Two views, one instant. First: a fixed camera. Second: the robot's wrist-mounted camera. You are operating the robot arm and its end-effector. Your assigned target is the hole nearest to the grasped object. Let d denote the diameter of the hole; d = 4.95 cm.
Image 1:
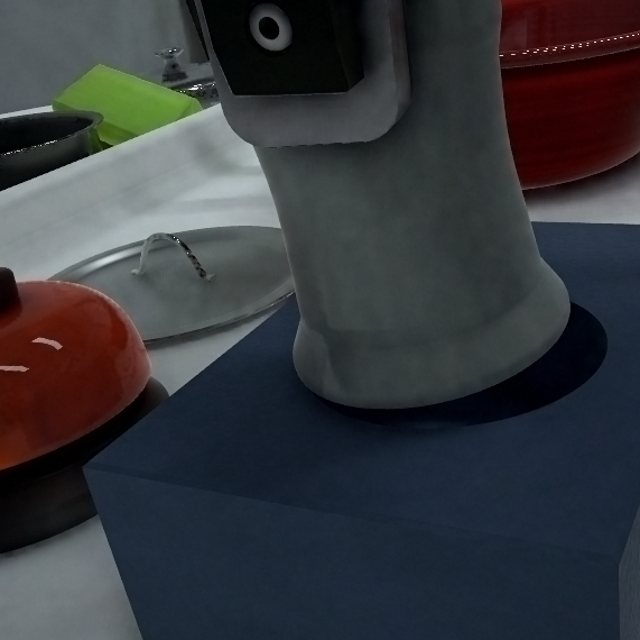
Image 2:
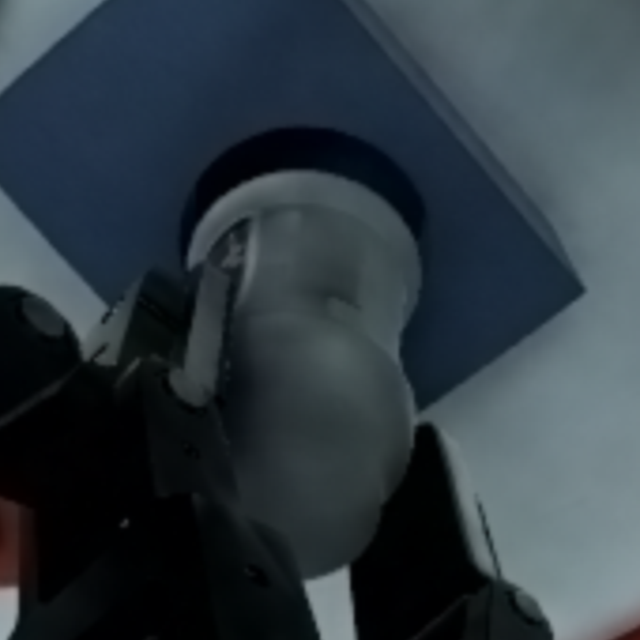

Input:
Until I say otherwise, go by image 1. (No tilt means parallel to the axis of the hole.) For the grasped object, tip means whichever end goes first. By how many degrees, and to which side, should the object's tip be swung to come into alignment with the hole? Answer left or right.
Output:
6 degrees, left

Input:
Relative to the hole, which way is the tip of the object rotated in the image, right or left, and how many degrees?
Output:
Right, 6 degrees

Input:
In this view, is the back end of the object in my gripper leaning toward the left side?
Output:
Yes

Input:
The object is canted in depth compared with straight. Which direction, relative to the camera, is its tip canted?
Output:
Away from the camera

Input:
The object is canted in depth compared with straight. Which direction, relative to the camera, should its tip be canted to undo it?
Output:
Toward the camera

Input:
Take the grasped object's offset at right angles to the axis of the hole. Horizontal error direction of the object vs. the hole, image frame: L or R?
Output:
L

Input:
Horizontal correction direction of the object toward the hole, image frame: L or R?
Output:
R

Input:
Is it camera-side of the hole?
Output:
Yes.
